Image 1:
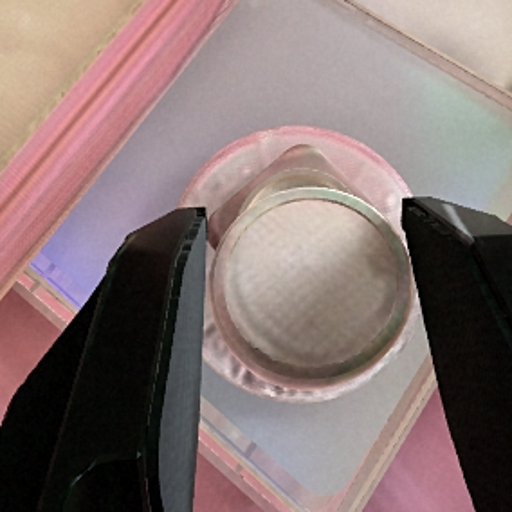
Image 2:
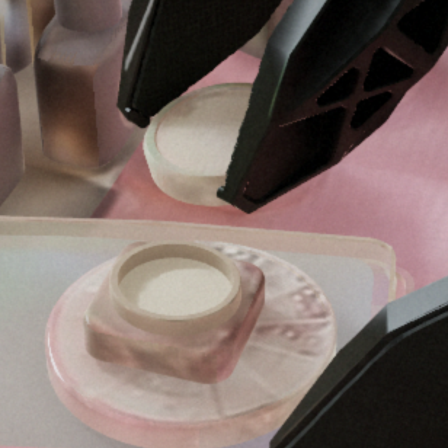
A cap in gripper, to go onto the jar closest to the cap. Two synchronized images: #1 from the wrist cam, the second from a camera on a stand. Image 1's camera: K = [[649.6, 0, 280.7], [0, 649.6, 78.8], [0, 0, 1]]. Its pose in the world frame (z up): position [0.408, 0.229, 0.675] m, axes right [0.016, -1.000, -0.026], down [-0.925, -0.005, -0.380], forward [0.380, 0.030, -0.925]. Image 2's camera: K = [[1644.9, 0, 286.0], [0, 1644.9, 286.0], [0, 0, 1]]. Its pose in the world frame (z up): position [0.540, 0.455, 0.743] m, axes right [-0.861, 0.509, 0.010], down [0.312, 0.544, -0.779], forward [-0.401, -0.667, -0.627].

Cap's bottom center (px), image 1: [309, 288]
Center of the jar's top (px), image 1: [299, 228]
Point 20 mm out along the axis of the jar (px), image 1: [298, 208]
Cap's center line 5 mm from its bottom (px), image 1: [311, 279]
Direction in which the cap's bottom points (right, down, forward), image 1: [-0.02, 0.54, 0.84]
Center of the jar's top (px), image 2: [174, 278]
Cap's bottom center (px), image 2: [229, 155]
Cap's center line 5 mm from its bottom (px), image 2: [223, 134]
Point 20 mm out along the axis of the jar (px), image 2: [170, 195]
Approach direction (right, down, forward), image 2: [-0.01, 0.78, 0.63]
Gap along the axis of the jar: 23 mm
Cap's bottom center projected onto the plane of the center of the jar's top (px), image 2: [230, 252]
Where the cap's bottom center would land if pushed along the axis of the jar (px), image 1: [308, 298]
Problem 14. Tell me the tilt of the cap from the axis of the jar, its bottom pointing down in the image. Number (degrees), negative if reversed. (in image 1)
10.7
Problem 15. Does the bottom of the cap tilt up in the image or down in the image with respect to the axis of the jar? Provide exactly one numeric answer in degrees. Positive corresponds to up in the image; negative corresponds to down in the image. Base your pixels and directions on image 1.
-10.7
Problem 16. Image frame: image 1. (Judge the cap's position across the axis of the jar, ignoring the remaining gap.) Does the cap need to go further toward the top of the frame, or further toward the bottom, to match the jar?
Further toward the top
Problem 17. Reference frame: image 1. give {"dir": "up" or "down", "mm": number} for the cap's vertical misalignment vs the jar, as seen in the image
{"dir": "down", "mm": 13}
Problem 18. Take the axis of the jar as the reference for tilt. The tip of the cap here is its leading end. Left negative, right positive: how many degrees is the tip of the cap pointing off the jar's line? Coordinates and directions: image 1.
-2.5°
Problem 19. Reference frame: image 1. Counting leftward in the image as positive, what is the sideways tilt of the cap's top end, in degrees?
-2.5°
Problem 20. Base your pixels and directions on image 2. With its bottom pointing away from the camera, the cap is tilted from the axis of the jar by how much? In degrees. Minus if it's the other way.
2.9
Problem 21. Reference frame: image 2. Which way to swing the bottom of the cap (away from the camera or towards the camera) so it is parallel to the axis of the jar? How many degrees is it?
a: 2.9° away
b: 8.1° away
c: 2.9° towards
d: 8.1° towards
c
